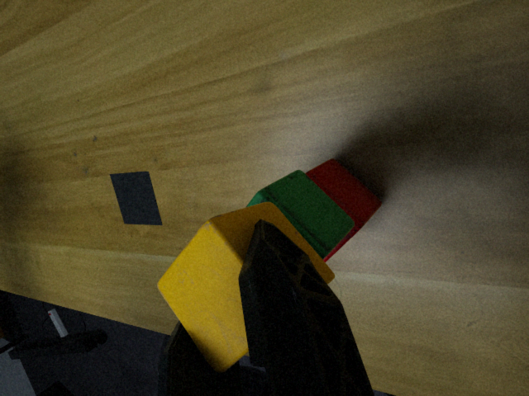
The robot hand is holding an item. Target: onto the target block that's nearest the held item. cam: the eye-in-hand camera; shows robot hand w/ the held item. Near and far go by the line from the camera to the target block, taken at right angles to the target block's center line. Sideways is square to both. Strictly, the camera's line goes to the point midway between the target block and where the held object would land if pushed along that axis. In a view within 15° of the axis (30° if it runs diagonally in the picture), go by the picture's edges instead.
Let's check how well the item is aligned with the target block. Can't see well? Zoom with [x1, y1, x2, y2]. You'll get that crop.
[150, 126, 420, 396]
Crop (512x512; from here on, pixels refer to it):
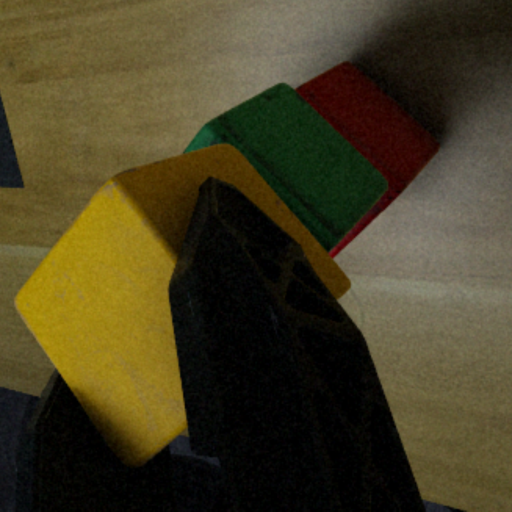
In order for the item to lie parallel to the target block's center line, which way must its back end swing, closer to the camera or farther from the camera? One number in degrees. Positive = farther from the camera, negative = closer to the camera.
+7
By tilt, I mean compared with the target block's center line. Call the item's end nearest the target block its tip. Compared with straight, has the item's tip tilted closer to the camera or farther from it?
Farther from the camera.
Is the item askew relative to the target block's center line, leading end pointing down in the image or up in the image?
Down
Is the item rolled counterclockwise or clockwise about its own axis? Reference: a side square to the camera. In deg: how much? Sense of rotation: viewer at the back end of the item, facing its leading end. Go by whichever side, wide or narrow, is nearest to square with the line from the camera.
Counterclockwise, 12 deg
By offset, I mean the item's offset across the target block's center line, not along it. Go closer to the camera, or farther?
Farther.
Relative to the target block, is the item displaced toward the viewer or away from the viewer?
Toward the viewer
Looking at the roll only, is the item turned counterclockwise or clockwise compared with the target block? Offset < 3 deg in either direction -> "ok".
ok
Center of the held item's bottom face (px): x=235, y=263
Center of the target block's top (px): x=221, y=236
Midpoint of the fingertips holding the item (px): x=153, y=251
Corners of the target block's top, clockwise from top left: x=203, y=120, x=332, y=250, x=237, y=340, x=129, y=223
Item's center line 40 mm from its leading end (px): x=119, y=329
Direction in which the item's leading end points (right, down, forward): [0.53, -0.14, 0.83]
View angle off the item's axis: 36 deg
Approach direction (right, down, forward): [0.53, -0.31, 0.79]
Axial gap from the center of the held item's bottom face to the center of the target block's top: 0.0075 m
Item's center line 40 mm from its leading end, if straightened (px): x=120, y=364
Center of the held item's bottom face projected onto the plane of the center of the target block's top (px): x=252, y=249
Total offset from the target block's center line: 0.0086 m
